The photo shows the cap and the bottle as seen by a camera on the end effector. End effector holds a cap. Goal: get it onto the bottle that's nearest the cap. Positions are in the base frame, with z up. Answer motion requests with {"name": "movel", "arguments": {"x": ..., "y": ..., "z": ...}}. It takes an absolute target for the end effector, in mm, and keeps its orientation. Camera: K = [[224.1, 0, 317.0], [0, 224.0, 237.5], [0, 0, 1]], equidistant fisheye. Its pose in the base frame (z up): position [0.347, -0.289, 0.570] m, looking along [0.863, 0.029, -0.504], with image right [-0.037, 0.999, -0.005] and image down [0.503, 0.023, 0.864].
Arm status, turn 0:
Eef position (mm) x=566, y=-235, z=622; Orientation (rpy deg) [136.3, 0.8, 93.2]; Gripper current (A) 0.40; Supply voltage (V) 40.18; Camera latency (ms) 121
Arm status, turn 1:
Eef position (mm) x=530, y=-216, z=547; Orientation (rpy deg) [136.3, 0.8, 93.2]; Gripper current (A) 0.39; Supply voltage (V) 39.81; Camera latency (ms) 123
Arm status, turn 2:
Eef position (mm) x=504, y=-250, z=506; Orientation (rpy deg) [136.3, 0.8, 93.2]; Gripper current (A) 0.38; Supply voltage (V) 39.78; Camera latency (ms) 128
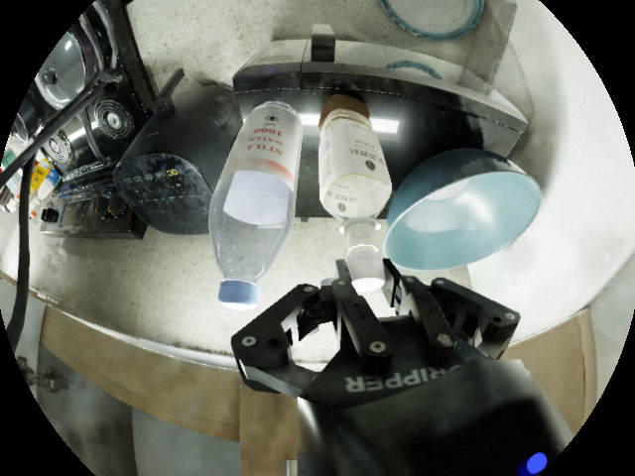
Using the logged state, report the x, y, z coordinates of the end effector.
x=504, y=-250, z=506
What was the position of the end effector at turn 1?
x=530, y=-216, z=547
